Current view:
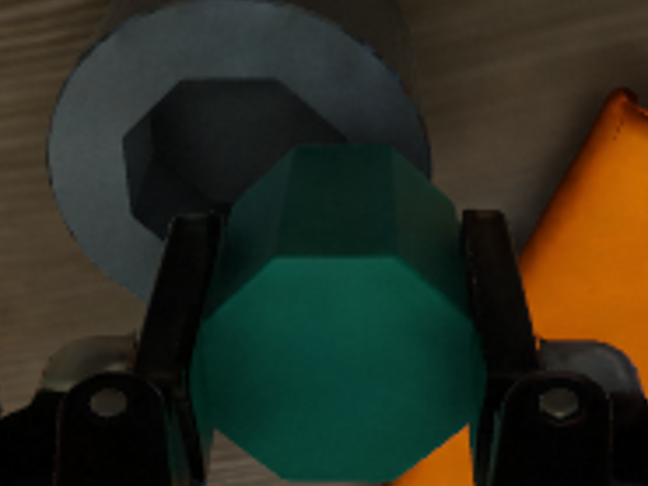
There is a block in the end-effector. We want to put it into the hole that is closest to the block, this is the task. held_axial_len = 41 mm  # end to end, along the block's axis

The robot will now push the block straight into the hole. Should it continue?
Not yet. Swing the block's tail end 8 degrees away from the camera, pivoting on its leading end. Move the block 19.0 mm left and 7.9 mm towards the camera. Then guide it straight in.
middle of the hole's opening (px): x=235, y=179
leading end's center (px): x=344, y=245
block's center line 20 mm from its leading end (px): x=341, y=303
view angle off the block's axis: 26 degrees
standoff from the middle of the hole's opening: 5.1 mm
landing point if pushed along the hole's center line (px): x=344, y=228
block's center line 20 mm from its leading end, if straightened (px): x=344, y=318
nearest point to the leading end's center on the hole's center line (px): x=232, y=195
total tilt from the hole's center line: 8 degrees
